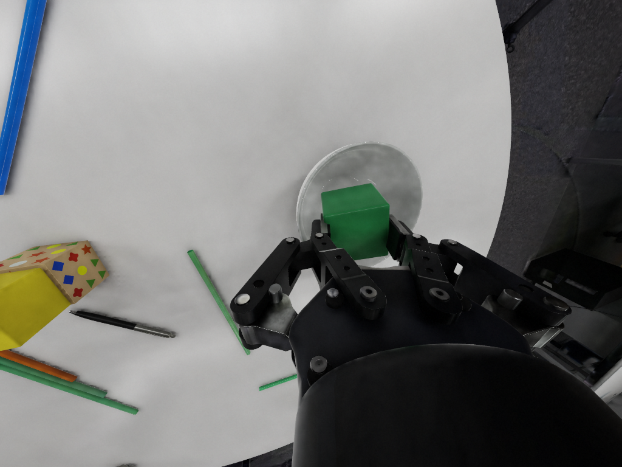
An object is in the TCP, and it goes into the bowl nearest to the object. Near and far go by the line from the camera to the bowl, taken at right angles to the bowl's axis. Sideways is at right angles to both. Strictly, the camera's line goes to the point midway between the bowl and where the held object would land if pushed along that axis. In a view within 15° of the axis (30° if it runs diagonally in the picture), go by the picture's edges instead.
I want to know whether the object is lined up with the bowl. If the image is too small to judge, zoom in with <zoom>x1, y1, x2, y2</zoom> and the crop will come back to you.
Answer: <zoom>200, 20, 470, 290</zoom>
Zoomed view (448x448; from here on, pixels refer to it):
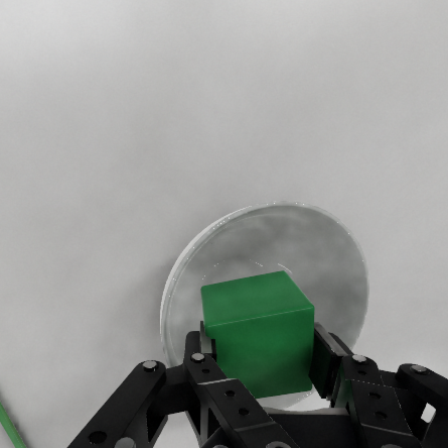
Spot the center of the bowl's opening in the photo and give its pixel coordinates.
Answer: (270, 325)
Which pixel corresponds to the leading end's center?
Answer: (245, 315)
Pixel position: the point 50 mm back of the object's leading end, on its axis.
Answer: (262, 360)
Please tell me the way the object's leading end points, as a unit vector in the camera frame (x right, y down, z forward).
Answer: [0.00, -0.54, 0.84]
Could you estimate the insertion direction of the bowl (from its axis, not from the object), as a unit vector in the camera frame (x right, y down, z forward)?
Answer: [-0.23, -0.42, 0.88]
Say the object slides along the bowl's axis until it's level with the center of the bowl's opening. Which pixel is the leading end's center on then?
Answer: (238, 309)
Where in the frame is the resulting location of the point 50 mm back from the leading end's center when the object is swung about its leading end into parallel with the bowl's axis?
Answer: (288, 347)
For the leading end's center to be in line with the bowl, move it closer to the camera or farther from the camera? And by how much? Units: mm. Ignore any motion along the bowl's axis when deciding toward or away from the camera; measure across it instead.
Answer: Farther, 28 mm
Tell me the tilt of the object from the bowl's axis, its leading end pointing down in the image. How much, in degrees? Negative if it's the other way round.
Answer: -14
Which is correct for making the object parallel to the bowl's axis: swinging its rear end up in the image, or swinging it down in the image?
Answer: Up
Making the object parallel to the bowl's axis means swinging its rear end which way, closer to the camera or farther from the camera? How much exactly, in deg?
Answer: Farther, 7 degrees
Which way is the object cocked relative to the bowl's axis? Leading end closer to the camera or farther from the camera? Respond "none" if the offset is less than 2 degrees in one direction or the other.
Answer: Farther
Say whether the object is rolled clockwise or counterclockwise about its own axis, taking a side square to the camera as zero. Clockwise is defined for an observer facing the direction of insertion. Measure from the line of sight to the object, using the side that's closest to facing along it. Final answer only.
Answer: Clockwise
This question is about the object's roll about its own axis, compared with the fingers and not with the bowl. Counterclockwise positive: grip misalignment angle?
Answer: +11°
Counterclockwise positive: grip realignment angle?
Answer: -11°
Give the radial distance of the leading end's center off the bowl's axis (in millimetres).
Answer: 28 mm
